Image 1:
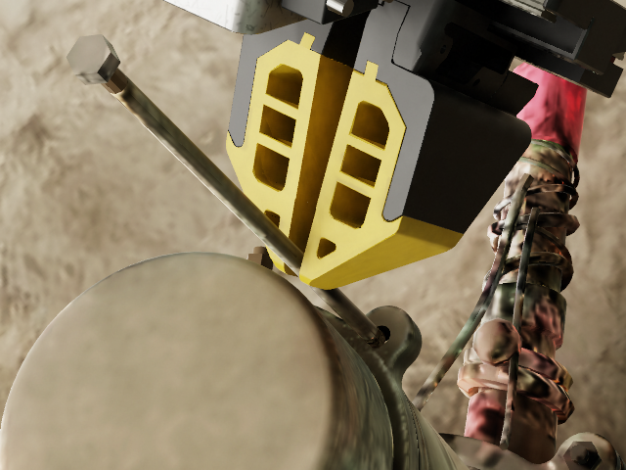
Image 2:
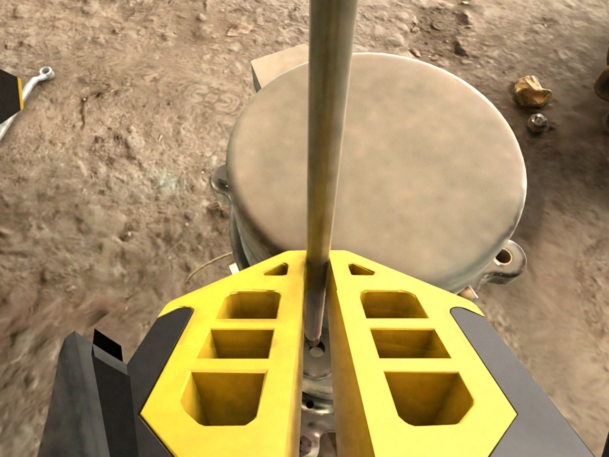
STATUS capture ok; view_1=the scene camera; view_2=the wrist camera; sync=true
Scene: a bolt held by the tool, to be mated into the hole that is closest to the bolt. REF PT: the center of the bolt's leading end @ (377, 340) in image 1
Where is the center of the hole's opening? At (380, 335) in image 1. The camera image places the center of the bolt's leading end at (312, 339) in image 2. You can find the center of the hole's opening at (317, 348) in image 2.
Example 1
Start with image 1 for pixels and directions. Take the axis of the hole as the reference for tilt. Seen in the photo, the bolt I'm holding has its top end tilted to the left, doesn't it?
Yes

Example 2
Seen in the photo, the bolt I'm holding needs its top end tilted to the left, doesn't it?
No

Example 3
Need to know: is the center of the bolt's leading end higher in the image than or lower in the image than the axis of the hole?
Lower

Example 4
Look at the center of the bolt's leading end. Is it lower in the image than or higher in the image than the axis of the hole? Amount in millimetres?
Lower, 2.9 mm

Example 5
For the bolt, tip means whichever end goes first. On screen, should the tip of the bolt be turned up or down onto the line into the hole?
down

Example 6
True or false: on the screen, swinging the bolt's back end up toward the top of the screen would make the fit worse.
False
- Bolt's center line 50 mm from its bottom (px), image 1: (314, 277)
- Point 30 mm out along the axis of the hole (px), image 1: (346, 294)
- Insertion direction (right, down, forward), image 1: [0.34, 0.41, 0.84]
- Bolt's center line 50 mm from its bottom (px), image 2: (316, 282)
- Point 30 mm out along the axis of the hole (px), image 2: (319, 325)
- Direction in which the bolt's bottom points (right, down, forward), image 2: [0.00, 0.52, 0.85]
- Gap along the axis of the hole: 3.2 mm
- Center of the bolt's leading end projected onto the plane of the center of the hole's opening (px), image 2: (312, 342)
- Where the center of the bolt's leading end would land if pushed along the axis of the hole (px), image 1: (380, 344)

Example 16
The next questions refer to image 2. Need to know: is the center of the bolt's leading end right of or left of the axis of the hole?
Left

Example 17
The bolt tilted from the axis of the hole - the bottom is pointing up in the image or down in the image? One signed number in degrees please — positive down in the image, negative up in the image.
3
